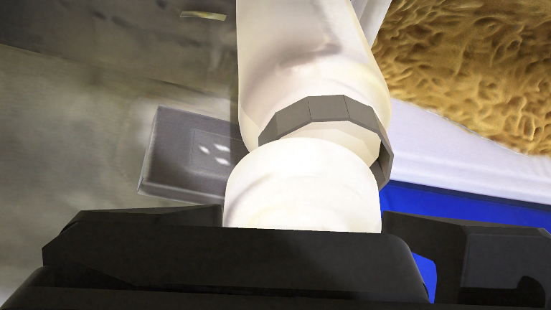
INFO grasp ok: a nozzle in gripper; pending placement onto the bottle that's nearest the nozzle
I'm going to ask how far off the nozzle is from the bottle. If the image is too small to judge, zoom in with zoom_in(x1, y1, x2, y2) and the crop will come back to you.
zoom_in(130, 10, 430, 310)
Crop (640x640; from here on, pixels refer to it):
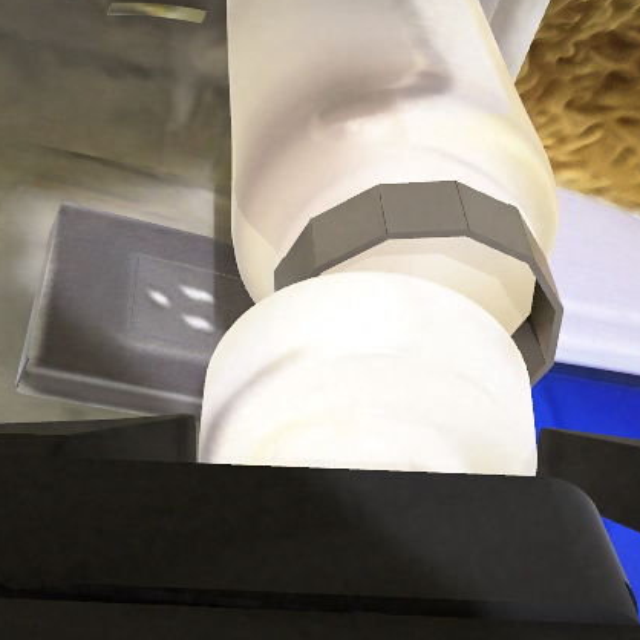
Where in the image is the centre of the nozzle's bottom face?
(367, 399)
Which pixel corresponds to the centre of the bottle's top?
(418, 344)
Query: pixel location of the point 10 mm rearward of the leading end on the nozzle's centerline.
(367, 445)
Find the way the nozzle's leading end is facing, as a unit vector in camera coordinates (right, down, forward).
[0.04, -0.67, 0.75]
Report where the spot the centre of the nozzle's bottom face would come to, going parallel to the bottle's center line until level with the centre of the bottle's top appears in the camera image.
(360, 351)
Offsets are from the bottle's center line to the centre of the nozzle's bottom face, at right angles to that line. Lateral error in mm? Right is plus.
-10.1 mm
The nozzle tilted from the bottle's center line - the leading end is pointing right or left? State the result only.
right
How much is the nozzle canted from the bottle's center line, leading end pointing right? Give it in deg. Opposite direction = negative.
+5.9
